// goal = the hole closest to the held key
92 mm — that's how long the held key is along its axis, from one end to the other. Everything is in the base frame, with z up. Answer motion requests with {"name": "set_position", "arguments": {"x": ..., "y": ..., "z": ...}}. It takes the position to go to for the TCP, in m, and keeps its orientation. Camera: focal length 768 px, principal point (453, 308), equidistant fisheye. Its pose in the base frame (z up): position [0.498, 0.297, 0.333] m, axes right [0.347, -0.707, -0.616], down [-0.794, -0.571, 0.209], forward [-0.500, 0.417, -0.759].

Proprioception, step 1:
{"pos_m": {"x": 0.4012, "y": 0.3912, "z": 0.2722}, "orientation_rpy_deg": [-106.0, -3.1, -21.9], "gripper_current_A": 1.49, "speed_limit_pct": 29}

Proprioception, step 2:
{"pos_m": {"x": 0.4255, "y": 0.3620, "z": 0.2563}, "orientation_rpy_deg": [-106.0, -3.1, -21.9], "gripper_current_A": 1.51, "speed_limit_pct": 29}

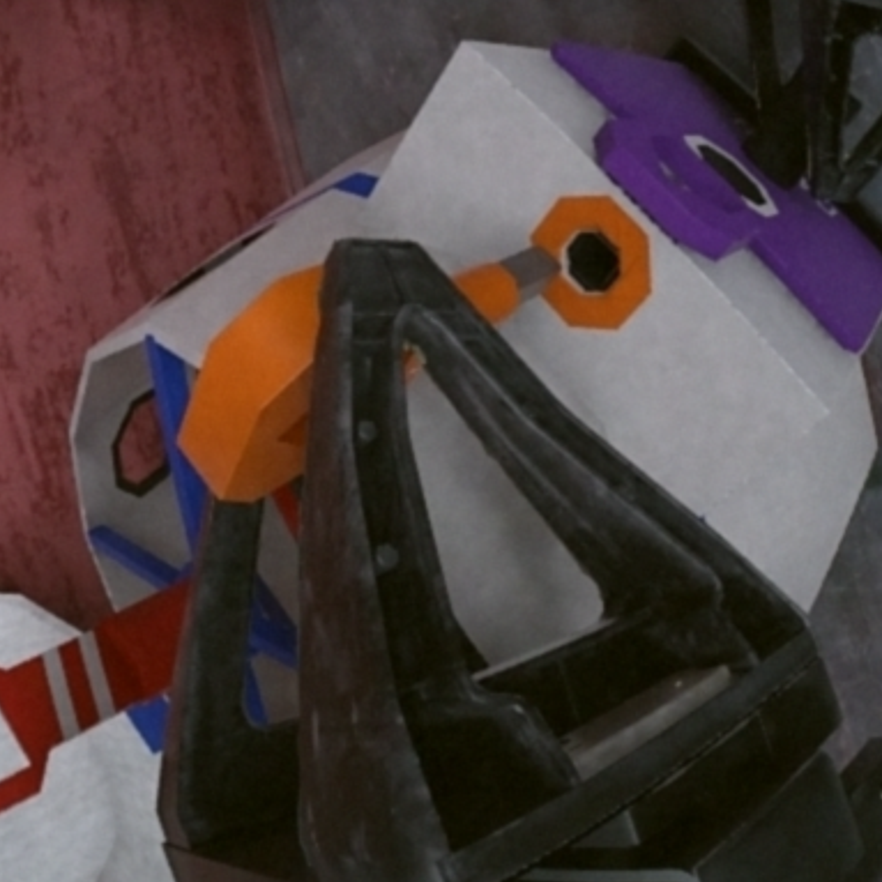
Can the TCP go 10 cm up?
{"name": "set_position", "arguments": {"x": 0.4255, "y": 0.3620, "z": 0.3563}}
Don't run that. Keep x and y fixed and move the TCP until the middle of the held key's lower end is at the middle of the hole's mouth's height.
{"name": "set_position", "arguments": {"x": 0.4255, "y": 0.3620, "z": 0.2433}}
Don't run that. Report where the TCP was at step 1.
{"x": 0.4012, "y": 0.3912, "z": 0.2722}
